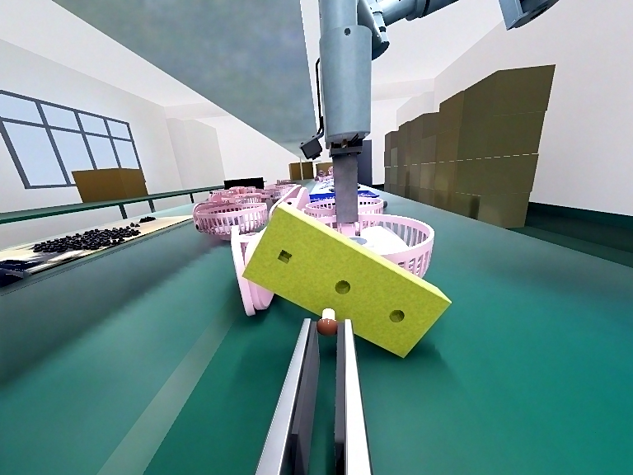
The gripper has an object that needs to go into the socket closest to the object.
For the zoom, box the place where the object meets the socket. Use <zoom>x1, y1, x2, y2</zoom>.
<zoom>280, 250, 380, 350</zoom>
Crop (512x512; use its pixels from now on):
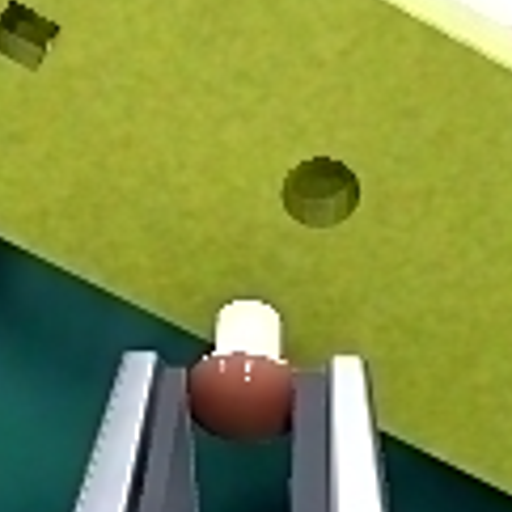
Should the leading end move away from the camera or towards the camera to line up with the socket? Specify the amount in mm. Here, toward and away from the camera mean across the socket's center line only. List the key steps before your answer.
Leading end at (249, 322), socket at (320, 193)
Gap along the axis ≈ 23.5 mm
Pushed straight in, it lands at (245, 210)
Its miss has a component of 10.8 px away from the camera
Scale that way ≈ 6.99 px/mm
Offset = 10.8 / 6.99 = 1.5 mm
Answer: 1.5 mm towards
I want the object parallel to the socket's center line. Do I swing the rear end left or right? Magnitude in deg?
5° right
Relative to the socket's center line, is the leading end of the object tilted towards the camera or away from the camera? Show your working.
If it were straight, the object would be seen about 35° from end-on
It's seen about 49° from end-on
Its rear end leans 49 - 35 = 14° away from the camera, so its leading end points towards the camera
Answer: Towards
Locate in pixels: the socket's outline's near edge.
(317, 157)
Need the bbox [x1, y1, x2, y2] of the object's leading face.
[218, 300, 280, 344]
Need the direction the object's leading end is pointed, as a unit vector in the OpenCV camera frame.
[0.10, -0.50, 0.86]
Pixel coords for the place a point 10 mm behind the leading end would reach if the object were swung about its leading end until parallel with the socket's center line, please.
(251, 383)
